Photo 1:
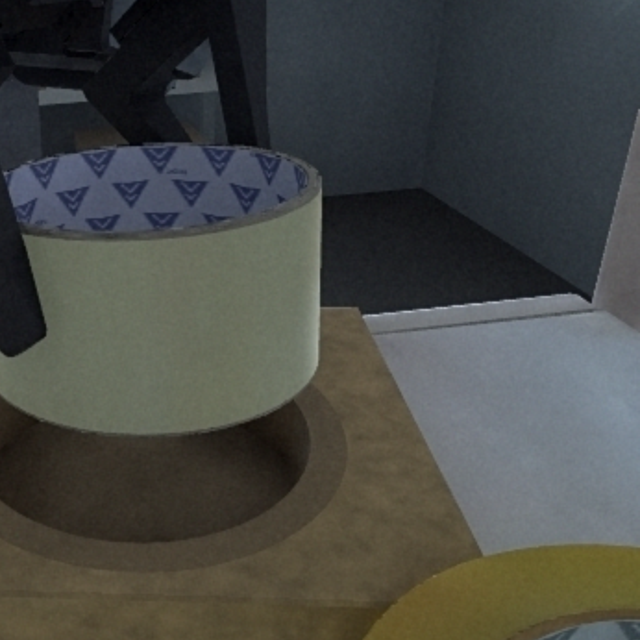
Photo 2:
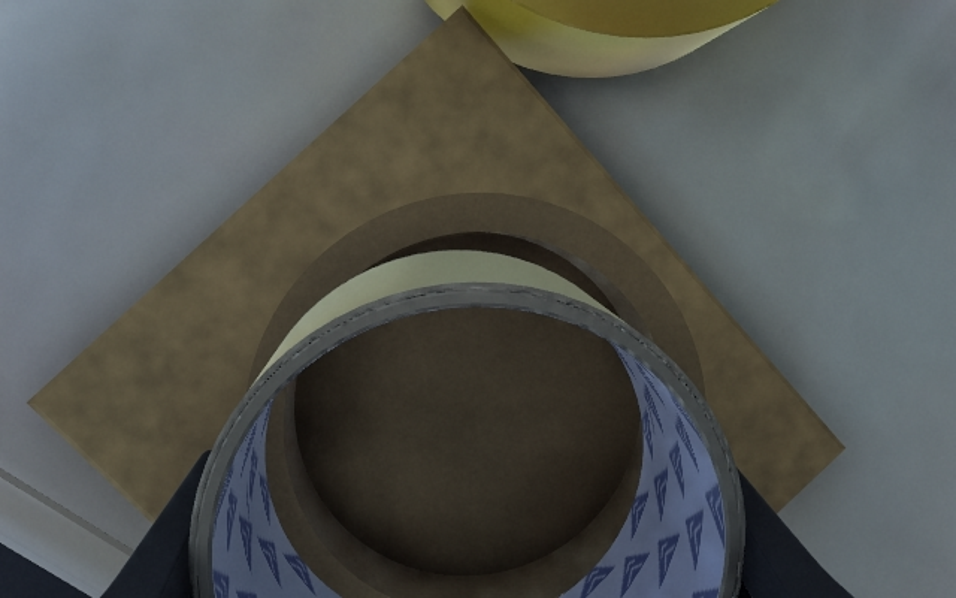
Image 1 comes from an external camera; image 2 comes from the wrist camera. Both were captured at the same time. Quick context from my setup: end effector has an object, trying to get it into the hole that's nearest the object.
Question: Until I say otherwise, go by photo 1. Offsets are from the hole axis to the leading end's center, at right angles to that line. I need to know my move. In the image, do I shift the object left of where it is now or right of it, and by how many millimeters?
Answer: Left of it, 3.7 mm
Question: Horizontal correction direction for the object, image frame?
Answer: left
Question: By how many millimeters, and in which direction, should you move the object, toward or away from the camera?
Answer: 6.0 mm toward the camera
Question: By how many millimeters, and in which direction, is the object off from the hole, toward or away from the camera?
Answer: 6.0 mm away from the camera
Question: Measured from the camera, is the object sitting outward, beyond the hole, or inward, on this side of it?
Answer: Outward
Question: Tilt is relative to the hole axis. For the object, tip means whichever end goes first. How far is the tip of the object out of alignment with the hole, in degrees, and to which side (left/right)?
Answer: 2 degrees, right
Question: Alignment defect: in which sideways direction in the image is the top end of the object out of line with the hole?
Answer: Left
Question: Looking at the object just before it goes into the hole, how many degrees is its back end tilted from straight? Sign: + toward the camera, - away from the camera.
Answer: -4°
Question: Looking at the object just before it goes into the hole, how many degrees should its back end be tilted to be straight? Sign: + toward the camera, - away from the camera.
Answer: +4°
